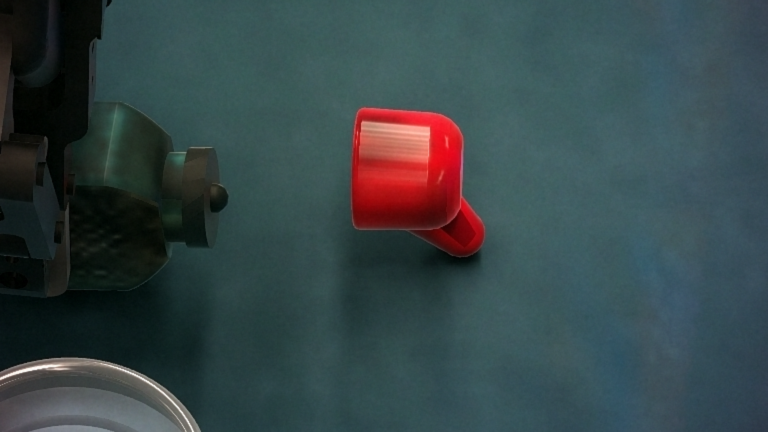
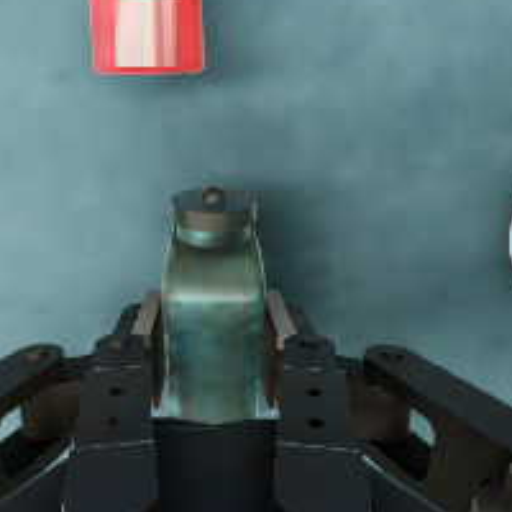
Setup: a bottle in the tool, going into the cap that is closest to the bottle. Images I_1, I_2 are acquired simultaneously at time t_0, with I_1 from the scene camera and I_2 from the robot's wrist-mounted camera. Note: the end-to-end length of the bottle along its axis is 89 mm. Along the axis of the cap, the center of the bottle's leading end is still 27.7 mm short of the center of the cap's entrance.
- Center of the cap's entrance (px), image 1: (355, 168)
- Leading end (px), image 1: (228, 198)
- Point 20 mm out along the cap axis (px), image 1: (270, 165)
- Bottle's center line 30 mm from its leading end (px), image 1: (100, 196)
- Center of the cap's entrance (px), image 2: (150, 72)
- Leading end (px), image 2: (213, 185)
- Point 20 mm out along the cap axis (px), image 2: (154, 151)
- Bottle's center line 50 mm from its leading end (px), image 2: (213, 340)
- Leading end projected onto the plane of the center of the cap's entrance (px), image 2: (213, 72)
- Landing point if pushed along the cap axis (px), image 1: (349, 203)
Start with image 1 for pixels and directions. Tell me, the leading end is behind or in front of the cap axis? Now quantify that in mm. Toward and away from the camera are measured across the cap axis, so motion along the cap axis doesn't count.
In front, 16.4 mm
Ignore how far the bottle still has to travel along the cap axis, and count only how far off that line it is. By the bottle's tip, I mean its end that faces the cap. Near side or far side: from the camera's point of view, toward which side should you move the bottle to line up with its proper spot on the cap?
Far side
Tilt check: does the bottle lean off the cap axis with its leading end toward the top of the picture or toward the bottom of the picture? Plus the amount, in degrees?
Up, 1°
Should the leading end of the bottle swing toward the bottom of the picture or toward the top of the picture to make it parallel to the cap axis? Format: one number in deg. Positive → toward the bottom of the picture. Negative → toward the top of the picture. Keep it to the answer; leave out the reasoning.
+1
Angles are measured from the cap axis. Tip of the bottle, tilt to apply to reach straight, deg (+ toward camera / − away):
-3°
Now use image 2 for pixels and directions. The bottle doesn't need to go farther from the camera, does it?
Yes, it does.
